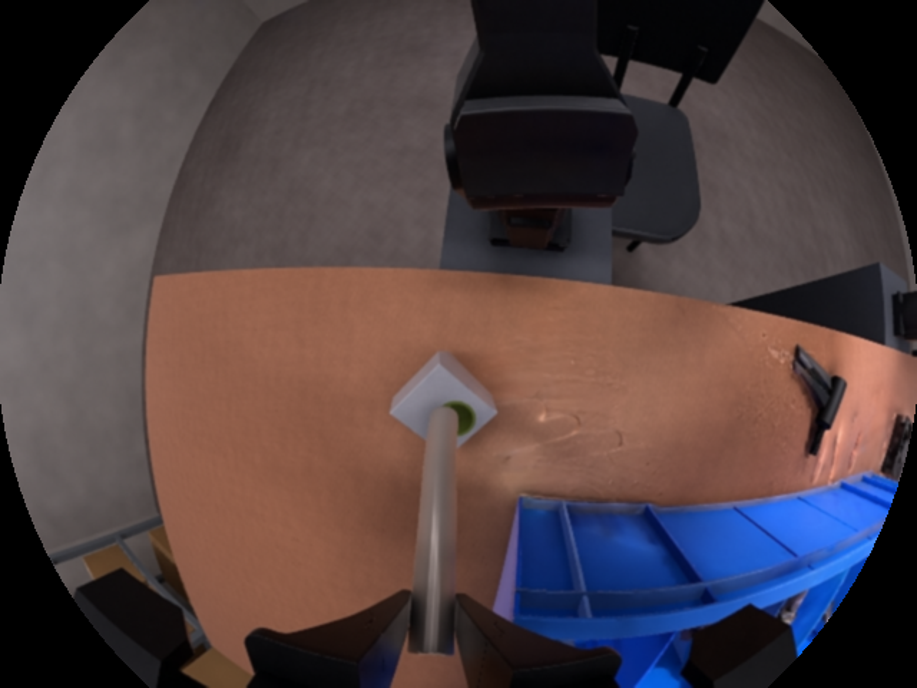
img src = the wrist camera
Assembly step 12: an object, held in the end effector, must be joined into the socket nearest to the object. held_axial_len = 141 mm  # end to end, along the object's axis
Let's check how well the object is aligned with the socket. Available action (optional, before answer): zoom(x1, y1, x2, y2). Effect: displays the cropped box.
zoom(350, 370, 520, 540)
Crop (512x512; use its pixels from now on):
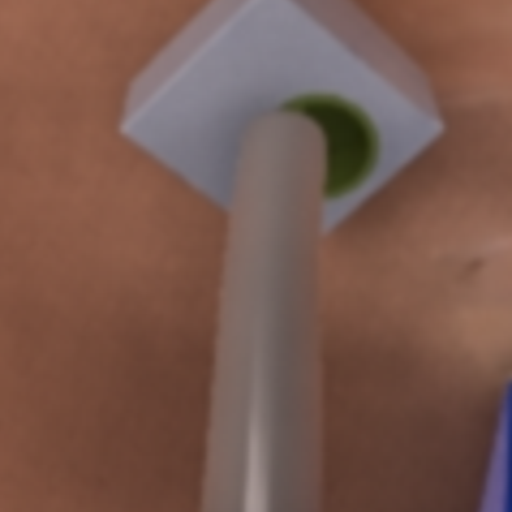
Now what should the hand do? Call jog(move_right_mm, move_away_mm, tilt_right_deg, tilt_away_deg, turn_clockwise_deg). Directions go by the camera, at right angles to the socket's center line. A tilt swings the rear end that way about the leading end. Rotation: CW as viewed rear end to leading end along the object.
jog(7.2, 8.6, 6, -14, 0)
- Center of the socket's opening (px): (318, 148)
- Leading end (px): (284, 136)
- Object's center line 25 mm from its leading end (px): (278, 226)
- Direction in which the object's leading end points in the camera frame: [0.01, -0.54, 0.84]
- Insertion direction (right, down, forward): [-0.07, -0.31, 0.95]
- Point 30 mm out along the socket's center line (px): (329, 226)
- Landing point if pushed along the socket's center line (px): (283, 119)
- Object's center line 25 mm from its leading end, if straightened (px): (289, 202)
